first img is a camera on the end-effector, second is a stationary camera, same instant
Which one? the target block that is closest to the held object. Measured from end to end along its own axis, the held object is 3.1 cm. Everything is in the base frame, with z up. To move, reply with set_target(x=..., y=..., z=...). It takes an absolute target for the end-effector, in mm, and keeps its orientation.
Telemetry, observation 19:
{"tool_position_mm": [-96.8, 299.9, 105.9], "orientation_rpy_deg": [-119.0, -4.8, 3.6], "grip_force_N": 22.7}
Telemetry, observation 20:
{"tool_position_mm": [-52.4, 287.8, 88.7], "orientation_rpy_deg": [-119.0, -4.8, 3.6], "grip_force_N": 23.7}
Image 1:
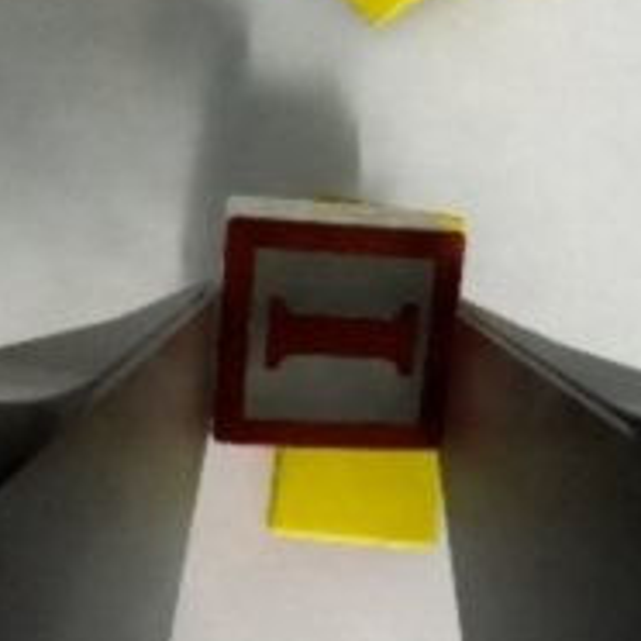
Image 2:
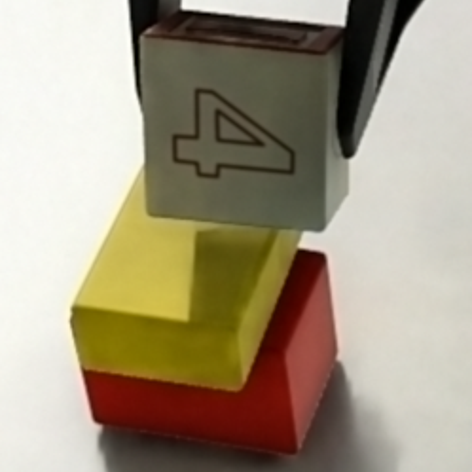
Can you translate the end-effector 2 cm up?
set_target(x=-52.4, y=287.8, z=108.7)
